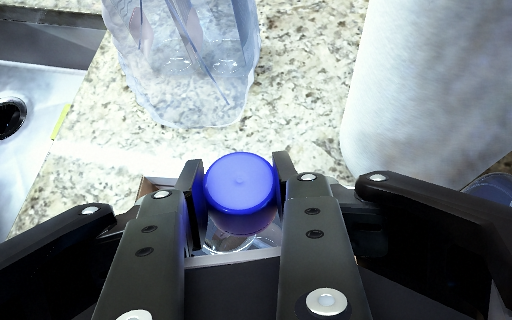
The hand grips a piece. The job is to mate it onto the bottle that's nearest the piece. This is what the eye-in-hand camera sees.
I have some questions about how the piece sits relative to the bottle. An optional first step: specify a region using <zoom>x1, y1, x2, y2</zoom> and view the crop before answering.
<zoom>150, 100, 320, 270</zoom>
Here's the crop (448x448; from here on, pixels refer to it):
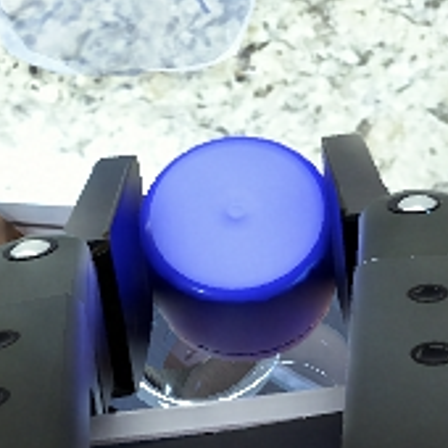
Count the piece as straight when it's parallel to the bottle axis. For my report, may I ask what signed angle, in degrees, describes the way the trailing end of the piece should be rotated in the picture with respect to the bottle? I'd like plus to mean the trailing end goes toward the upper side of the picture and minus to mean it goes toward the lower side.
-11°
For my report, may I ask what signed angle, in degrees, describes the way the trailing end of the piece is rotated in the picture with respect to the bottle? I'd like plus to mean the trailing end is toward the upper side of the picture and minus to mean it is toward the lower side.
+11°
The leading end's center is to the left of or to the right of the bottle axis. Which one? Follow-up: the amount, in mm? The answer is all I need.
Right, 12.7 mm
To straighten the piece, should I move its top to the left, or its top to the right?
Top to the left
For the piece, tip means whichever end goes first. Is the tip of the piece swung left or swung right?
It's swung left.
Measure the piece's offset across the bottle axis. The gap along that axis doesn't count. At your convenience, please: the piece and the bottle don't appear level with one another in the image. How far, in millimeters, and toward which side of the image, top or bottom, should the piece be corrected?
Toward the bottom, 1.9 mm
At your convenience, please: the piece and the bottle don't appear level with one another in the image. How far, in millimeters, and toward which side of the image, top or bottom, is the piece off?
Toward the top, 1.9 mm
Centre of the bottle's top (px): (176, 301)
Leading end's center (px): (245, 279)
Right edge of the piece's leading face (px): (335, 280)
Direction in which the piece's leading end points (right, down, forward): [0.03, 0.57, 0.82]
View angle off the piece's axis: 27°
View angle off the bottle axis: 19°
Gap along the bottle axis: 5.3 mm
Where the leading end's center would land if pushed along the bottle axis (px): (250, 288)
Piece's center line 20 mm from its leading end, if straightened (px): (225, 241)
